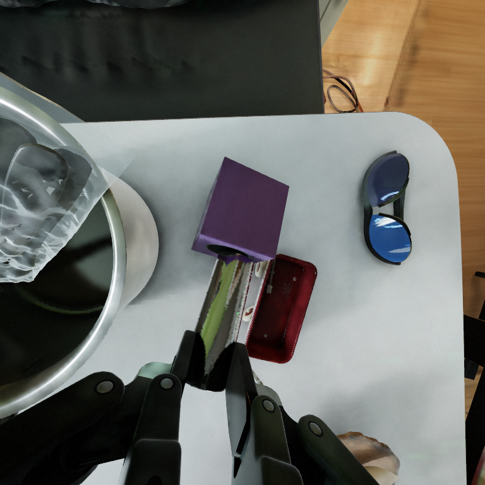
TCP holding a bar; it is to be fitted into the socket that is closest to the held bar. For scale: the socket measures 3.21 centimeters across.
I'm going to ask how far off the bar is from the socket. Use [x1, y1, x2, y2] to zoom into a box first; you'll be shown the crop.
[140, 210, 340, 410]
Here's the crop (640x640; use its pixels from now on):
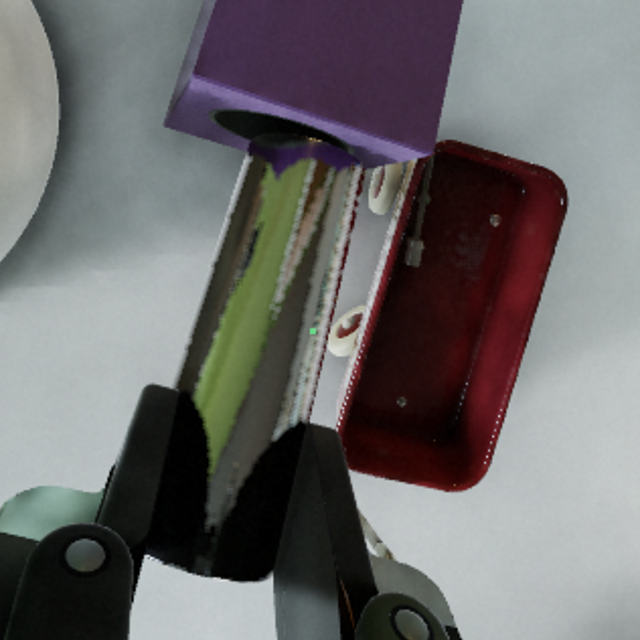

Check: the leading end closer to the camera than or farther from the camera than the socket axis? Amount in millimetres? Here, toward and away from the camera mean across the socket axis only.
Can't tell exactly from this view: probably between 1.0 mm closer and 9.0 mm farther. I'd look again from closer, or from another side.

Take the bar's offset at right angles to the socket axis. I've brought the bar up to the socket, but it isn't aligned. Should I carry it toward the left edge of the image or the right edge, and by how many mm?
The left edge, 7.4 mm

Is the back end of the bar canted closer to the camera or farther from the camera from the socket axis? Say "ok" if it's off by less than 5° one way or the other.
closer

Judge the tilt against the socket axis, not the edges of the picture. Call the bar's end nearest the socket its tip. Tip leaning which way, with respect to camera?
Away from the camera.

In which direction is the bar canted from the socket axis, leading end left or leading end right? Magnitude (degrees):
right, 1°

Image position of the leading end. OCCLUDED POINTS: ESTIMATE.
[307, 159]

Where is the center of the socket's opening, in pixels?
[281, 135]

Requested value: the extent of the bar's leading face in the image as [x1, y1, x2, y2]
[249, 131, 365, 182]

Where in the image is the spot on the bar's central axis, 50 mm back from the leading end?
[244, 387]

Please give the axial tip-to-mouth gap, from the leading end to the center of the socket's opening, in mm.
3.5 mm

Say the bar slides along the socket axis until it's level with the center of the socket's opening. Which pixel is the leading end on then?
[311, 145]
